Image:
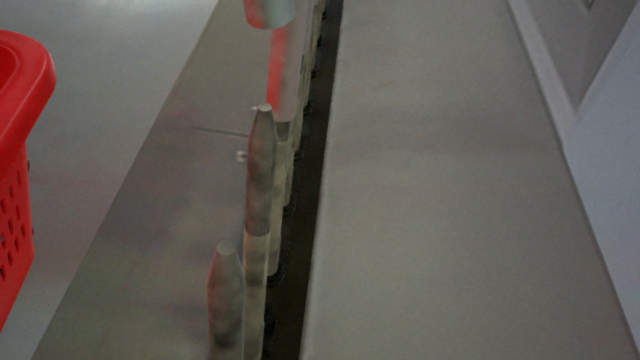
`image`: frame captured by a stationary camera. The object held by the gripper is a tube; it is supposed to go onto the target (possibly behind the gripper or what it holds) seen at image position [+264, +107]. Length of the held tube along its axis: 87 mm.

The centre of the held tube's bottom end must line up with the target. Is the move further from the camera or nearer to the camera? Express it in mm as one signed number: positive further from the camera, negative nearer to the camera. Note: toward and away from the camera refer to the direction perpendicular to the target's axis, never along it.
0.0

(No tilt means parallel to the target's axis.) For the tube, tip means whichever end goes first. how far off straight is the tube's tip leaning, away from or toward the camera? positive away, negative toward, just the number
+6°

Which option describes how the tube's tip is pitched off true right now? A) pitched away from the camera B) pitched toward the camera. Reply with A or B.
A

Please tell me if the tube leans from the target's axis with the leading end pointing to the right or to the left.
right

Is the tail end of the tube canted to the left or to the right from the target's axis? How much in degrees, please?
11° left

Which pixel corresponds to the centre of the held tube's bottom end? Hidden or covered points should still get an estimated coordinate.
[270, 15]

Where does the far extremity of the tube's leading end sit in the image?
[270, 1]

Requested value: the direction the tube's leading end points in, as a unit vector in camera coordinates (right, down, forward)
[0.07, 0.63, 0.77]

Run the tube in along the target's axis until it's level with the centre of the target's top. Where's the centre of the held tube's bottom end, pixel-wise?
[264, 106]
